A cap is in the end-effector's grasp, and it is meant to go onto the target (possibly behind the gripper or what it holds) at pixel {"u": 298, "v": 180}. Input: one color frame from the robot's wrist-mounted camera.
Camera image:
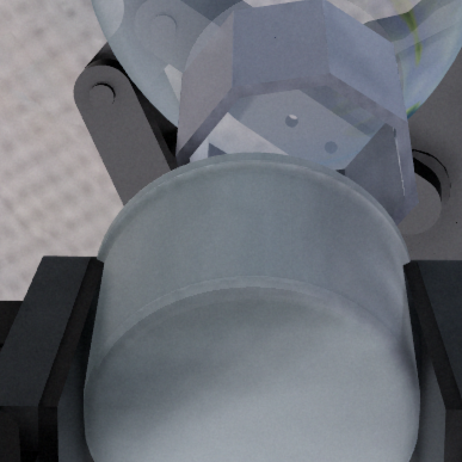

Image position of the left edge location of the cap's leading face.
x=94, y=291
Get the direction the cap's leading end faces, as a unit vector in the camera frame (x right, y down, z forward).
[-0.01, -0.43, 0.90]
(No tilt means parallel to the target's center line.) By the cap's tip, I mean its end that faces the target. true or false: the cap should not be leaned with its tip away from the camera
true
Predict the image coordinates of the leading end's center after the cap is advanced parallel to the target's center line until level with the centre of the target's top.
x=253, y=245
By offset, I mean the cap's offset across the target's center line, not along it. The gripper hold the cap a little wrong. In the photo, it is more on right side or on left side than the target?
Left side
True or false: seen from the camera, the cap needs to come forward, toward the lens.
True
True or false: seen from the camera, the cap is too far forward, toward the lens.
False
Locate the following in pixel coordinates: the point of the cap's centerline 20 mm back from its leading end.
x=252, y=414
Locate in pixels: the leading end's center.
x=253, y=287
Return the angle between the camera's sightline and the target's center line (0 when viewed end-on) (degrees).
34°
